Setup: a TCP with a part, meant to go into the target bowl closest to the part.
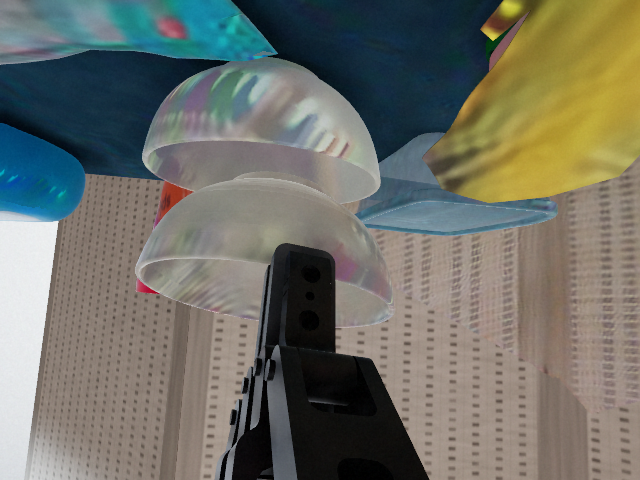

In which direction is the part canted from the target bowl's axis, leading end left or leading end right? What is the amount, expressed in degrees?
Right, 7 degrees
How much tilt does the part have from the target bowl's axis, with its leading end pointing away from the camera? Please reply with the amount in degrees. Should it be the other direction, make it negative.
+15
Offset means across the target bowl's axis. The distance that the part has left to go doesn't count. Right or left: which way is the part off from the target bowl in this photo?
It's off to the right.
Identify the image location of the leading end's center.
(284, 198)
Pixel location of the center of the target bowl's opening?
(265, 180)
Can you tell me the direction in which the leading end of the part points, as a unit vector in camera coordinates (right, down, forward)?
[0.14, -0.92, 0.38]
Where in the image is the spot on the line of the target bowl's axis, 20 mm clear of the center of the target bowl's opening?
(262, 217)
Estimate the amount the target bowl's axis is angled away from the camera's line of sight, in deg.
76 degrees
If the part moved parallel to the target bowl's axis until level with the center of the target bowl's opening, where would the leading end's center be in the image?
(285, 181)
